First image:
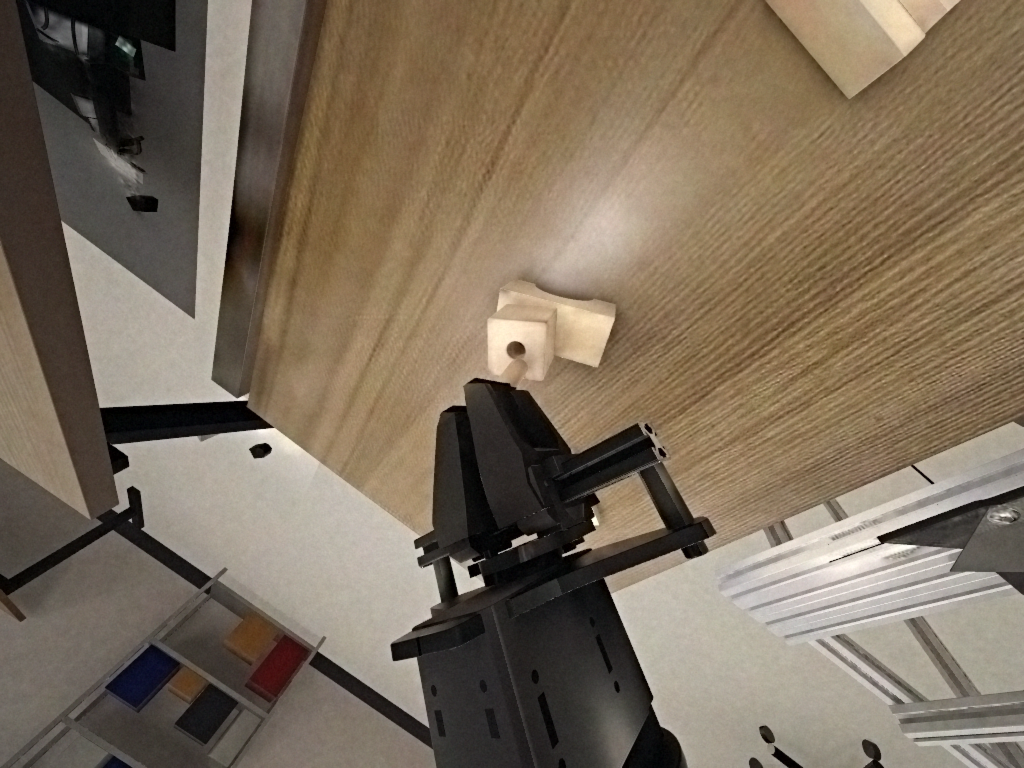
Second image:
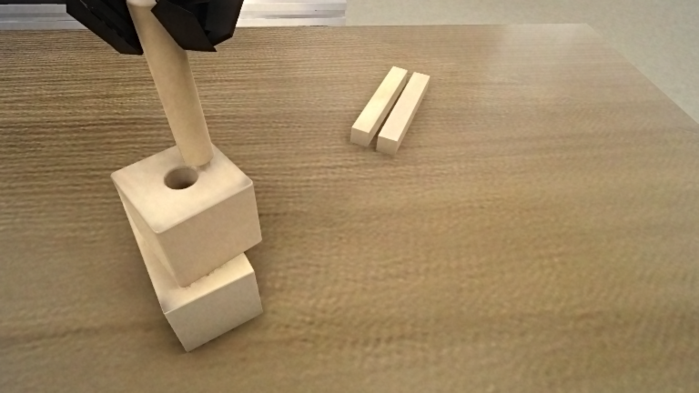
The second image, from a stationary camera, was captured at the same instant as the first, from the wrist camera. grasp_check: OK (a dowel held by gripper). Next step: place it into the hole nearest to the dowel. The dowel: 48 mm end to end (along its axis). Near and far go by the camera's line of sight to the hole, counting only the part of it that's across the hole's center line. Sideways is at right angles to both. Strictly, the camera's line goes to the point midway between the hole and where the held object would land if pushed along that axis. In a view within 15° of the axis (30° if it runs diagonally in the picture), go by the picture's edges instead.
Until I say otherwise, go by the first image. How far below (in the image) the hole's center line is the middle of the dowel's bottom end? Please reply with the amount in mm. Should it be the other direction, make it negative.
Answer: +7.4
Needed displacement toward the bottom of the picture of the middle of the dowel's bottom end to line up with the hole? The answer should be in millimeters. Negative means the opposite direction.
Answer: -7.4
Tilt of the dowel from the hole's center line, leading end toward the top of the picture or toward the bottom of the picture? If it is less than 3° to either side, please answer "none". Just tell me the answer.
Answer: none
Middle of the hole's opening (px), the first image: (515, 350)
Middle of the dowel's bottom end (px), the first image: (519, 367)
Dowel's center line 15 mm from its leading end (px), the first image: (509, 379)
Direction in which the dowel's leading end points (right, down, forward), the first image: [0.29, -0.43, 0.85]
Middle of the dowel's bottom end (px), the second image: (198, 156)
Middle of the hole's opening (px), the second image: (181, 176)
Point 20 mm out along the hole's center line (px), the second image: (161, 122)
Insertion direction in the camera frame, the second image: [-0.06, 0.67, 0.74]
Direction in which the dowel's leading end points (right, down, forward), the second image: [-0.05, 0.66, 0.75]
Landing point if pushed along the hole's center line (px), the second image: (199, 161)
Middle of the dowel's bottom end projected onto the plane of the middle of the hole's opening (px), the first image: (520, 365)
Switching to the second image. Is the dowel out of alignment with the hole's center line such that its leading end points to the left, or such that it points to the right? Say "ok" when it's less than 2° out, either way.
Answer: ok
